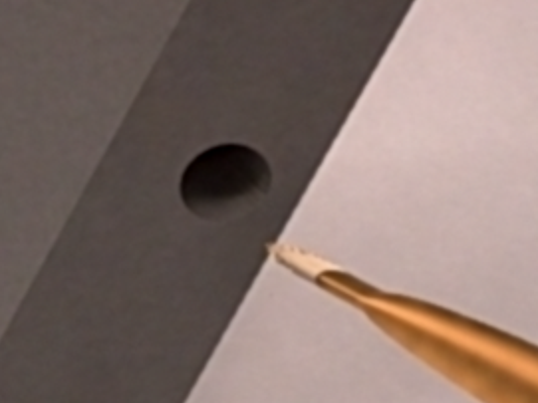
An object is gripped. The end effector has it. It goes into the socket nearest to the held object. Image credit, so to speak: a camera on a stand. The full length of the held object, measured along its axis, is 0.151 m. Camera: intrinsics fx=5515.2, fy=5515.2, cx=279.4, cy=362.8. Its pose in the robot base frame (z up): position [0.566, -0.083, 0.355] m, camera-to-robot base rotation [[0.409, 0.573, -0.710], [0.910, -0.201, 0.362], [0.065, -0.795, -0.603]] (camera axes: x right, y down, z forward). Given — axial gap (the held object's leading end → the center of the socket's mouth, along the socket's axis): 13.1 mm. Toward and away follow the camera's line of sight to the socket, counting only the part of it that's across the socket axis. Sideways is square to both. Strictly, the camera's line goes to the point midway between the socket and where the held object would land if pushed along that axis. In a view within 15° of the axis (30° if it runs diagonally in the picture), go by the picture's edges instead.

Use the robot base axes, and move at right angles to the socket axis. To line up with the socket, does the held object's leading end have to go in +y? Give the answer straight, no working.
yes
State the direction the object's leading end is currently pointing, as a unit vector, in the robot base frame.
[-0.92, -0.37, -0.07]
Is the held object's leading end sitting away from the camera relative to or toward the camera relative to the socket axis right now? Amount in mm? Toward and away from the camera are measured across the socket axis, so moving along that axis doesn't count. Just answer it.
toward, 3.8 mm
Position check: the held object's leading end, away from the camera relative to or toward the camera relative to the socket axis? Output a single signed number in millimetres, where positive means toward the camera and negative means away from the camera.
3.8
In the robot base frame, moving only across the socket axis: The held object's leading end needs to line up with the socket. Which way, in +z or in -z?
-z
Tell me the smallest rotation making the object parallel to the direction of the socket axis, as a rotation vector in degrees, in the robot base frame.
[-1, 4, -12]
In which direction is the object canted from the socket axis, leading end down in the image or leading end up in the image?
down
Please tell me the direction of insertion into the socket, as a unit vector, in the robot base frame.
[-0.99, -0.17, 0.00]
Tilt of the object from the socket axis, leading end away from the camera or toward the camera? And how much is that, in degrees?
toward, 5°
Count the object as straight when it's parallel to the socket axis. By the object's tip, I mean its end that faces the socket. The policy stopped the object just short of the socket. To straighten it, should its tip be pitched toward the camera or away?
Its tip should be pitched away from the camera.
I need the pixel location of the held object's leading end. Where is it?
(273, 247)
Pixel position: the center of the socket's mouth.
(225, 182)
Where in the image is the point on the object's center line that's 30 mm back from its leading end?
(515, 378)
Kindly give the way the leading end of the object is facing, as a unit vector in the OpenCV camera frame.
[-0.72, -0.40, 0.56]
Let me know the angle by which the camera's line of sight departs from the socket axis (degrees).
49°
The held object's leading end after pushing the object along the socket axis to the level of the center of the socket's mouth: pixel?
(195, 175)
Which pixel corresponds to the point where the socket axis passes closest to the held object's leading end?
(303, 254)
